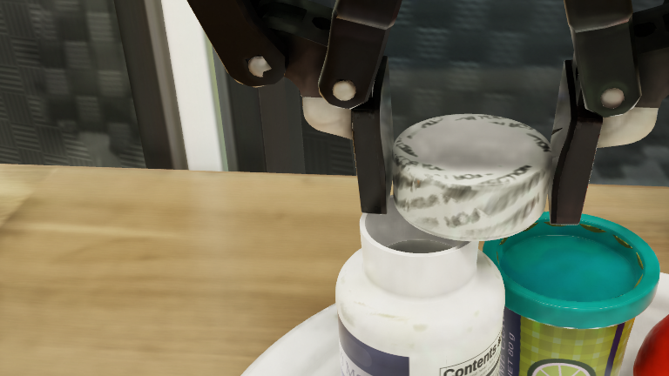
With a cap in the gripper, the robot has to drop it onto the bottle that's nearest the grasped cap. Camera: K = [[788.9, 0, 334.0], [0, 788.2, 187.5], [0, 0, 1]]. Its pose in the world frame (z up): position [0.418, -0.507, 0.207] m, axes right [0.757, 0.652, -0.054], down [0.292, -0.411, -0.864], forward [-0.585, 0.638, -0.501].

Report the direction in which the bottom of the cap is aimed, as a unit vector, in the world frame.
[-0.01, -0.01, -1.00]
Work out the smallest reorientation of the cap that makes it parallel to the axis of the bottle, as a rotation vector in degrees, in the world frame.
[0, -1, 0]
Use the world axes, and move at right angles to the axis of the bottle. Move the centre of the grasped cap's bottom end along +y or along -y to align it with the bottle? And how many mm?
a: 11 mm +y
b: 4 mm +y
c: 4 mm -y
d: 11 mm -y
d
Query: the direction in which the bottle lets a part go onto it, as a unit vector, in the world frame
[0.00, 0.00, -1.00]
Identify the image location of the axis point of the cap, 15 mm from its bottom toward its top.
(470, 151)
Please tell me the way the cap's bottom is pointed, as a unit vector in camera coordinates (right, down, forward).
[0.04, 0.86, 0.50]
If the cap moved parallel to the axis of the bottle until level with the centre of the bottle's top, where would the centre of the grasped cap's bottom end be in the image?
(467, 211)
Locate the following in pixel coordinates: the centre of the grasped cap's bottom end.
(467, 202)
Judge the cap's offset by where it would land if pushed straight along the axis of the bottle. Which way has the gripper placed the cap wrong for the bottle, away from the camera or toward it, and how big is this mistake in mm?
Away from the camera, 5 mm.
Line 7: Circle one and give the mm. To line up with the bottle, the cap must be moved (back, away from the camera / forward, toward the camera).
Forward, toward the camera, 5 mm
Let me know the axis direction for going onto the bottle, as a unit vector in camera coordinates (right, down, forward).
[0.05, 0.86, 0.50]
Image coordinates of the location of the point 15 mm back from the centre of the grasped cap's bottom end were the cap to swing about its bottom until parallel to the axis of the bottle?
(469, 151)
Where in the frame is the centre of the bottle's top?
(419, 221)
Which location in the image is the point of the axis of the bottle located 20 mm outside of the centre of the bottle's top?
(419, 153)
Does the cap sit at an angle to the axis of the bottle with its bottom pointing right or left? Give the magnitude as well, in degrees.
Left, 1°
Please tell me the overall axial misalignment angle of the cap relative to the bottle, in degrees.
1°
